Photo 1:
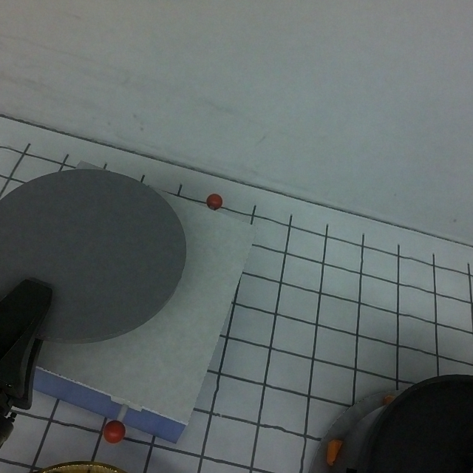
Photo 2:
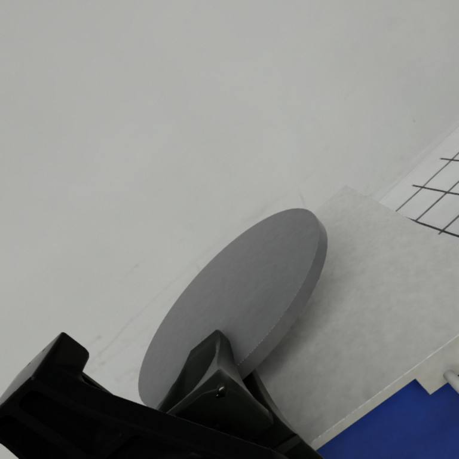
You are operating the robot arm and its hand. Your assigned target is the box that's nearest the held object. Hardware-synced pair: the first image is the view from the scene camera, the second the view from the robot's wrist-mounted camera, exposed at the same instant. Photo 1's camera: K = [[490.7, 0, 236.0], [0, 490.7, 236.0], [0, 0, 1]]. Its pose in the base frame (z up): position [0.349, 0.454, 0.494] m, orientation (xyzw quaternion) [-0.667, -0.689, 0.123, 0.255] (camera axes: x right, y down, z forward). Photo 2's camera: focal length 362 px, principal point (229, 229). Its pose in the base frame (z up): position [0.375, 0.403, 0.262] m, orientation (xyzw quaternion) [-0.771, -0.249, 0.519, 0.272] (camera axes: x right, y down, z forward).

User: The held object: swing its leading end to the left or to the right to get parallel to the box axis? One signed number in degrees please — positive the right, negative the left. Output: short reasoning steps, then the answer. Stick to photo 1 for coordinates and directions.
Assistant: Leading end at (85, 249)
10 mm back along its center line: (84, 242)
If it were straight, that would be at (84, 243)
The difference has a component of 0.1 px to the right
At about 1.43 px/mm, that's 0.1 / 1.43 = 0.1 mm
Its tail end leans asin(0.1 / 10) = 1° that way, so its leading end points to the left
Final answer: 1

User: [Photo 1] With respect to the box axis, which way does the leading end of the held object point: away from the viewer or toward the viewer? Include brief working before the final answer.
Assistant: If it were straight, the held object would be seen about 29° from end-on
It's seen about 34° from end-on
Its tail end leans 34 - 29 = 5° away from the viewer, so its leading end points toward the viewer
Final answer: toward

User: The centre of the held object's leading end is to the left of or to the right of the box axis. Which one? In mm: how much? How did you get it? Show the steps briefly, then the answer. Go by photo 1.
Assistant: Leading end at (85, 249), box at (127, 275)
Gap along the axis ≈ 38.3 mm
Pushed straight on, it lands at (88, 272)
Its miss has a component of 38.8 px to the left
Scale that way ≈ 1.26 px/mm
Offset = 38.8 / 1.26 = 30.8 mm
Final answer: left, 30.8 mm
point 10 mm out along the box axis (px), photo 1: (127, 270)
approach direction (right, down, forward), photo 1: [-0.19, 0.51, 0.84]
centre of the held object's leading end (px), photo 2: (230, 301)
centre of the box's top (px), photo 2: (298, 301)
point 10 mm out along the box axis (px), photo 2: (289, 291)
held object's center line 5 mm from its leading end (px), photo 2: (224, 296)
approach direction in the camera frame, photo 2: [0.66, 0.68, 0.31]
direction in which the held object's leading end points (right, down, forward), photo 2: [0.69, 0.68, 0.24]
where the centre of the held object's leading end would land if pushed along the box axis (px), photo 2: (268, 336)
